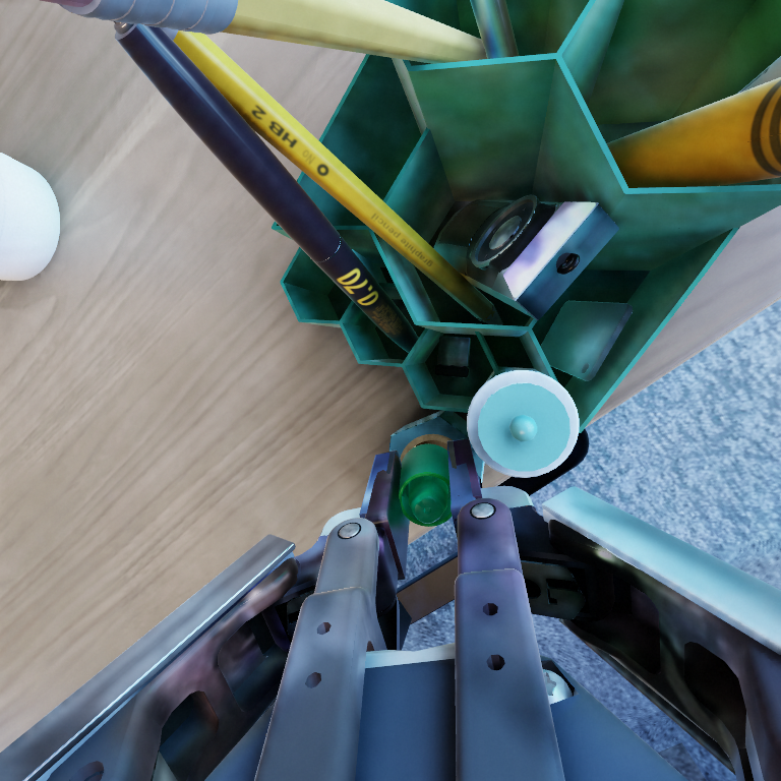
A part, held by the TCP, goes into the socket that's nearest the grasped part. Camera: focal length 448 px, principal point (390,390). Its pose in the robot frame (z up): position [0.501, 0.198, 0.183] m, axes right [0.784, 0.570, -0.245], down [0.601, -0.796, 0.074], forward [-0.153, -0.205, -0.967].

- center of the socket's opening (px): (433,469)
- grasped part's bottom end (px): (428,470)
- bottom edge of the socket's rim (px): (433,498)
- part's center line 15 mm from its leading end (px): (428,491)
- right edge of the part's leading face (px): (457,470)
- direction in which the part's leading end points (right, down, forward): [0.09, -0.25, 0.96]
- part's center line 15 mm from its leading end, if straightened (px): (420,482)
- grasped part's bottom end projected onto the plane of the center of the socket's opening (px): (433,462)
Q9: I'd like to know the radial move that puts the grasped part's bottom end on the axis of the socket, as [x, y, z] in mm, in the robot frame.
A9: [1.4, -2.2, 0.0]
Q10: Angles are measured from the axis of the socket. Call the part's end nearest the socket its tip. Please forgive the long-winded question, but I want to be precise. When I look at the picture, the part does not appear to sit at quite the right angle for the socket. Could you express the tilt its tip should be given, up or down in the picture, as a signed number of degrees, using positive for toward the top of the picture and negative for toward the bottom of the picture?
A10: -10°
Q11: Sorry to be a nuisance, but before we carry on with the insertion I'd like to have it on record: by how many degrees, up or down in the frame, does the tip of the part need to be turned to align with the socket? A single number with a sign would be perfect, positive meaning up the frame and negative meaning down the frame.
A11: -10°
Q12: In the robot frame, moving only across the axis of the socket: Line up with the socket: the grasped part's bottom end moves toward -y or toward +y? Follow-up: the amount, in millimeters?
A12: 2.2 mm -y
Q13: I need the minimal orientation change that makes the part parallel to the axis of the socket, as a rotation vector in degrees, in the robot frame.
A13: [-3, -13, 0]
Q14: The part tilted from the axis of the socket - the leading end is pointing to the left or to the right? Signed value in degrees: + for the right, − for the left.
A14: -9
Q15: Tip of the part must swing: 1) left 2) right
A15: 2
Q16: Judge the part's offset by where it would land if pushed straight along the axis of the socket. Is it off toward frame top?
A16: Yes
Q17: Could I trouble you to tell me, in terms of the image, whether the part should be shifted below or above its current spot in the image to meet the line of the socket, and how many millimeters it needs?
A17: Below, 2.6 mm
